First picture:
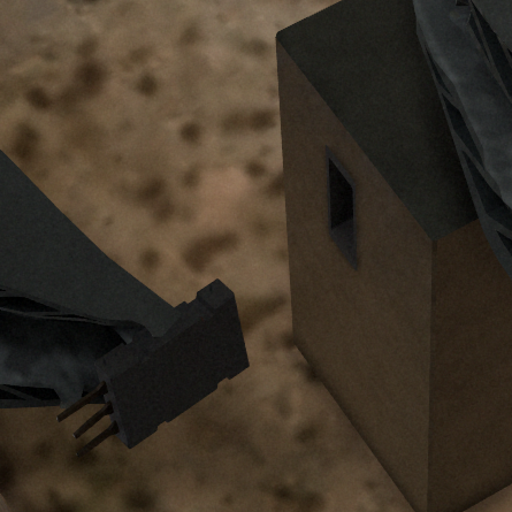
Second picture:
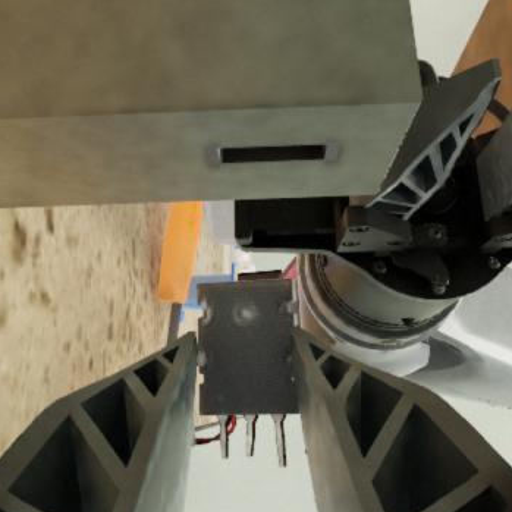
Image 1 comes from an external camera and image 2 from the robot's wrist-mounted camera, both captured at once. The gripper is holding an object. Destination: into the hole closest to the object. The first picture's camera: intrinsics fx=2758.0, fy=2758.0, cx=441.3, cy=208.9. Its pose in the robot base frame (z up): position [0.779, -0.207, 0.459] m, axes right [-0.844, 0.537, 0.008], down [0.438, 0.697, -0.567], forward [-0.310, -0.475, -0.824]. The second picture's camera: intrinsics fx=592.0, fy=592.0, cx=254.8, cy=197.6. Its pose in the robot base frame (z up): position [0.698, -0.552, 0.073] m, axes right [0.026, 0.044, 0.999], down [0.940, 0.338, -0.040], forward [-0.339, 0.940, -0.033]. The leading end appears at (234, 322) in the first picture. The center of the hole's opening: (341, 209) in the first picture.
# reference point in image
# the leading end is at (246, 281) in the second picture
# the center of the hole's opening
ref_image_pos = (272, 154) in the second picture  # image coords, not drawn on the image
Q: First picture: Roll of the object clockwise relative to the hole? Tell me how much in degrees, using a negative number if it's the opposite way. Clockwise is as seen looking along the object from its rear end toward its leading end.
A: -9
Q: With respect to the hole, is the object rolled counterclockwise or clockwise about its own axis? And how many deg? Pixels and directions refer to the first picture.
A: Counterclockwise, 9 degrees
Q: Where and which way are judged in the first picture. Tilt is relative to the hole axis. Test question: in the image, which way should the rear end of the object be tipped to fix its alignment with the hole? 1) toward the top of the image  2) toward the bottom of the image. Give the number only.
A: 1
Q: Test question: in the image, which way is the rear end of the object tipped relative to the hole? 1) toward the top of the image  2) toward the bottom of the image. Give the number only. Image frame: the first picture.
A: 2
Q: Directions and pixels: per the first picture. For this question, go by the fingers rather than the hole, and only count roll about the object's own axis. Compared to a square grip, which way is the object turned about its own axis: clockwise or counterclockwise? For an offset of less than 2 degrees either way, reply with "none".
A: Counterclockwise
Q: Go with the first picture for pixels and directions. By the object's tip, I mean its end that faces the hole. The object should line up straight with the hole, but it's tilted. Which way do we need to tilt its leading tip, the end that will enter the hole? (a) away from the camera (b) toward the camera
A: b
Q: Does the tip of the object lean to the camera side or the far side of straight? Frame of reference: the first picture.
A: It leans to the far side, by 4°.
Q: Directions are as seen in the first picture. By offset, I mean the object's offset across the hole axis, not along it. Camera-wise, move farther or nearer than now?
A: Nearer
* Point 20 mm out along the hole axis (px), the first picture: (240, 262)
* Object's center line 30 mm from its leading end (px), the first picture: (89, 421)
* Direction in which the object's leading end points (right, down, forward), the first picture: [0.76, -0.53, 0.38]
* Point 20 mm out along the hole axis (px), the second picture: (275, 247)
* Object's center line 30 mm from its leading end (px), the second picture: (251, 437)
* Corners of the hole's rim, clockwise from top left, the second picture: (217, 148), (327, 144), (324, 159), (220, 163)
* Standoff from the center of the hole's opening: 25.2 mm
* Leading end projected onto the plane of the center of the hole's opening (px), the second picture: (243, 166)
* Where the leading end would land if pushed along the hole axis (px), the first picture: (361, 255)
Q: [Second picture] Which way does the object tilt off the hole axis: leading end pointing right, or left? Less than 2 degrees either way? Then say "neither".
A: neither
